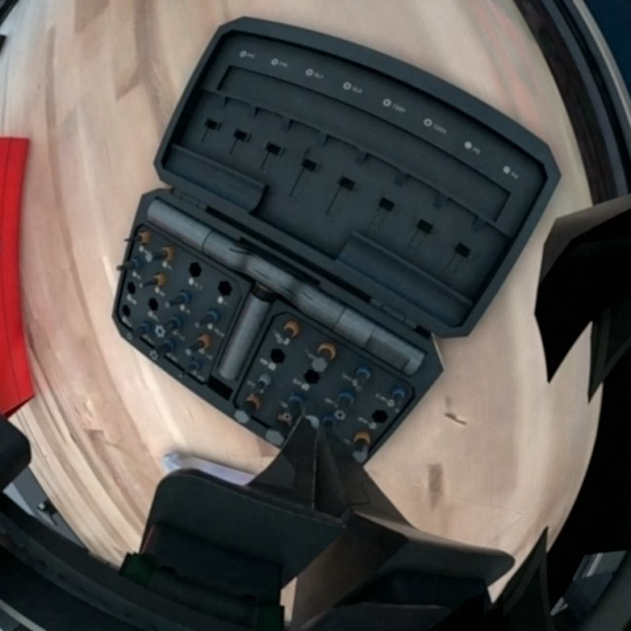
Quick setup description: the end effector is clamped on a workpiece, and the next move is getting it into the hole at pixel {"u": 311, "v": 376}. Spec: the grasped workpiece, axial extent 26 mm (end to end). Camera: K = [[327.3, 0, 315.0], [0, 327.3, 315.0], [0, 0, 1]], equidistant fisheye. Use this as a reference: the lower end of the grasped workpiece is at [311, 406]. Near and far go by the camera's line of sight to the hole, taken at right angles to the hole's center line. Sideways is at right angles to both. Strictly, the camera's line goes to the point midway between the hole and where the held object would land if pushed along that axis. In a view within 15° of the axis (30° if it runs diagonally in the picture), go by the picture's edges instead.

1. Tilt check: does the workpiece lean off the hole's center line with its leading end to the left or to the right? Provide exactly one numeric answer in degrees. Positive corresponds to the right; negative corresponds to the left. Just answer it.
-14.8
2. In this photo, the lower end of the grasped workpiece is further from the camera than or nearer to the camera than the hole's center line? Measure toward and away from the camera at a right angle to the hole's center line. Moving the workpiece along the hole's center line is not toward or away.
Further
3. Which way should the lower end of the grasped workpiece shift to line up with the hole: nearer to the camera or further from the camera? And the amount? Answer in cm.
Nearer, 0.2 cm
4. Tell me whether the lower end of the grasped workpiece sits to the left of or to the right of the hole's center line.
Right
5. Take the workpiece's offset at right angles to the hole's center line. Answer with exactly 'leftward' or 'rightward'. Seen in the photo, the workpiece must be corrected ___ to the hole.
leftward
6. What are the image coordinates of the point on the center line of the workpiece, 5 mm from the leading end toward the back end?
[310, 414]
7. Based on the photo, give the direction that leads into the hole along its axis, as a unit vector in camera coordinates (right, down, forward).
[0.26, -0.27, 0.93]
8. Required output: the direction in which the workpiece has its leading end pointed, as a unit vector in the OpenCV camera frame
[0.01, -0.36, 0.93]
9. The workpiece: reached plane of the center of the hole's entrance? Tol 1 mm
No
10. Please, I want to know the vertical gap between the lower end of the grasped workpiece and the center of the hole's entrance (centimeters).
1.7 cm
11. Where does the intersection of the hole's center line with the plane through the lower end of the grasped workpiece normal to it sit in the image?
[300, 395]
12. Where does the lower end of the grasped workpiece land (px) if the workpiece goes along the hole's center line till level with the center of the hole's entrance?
[321, 386]
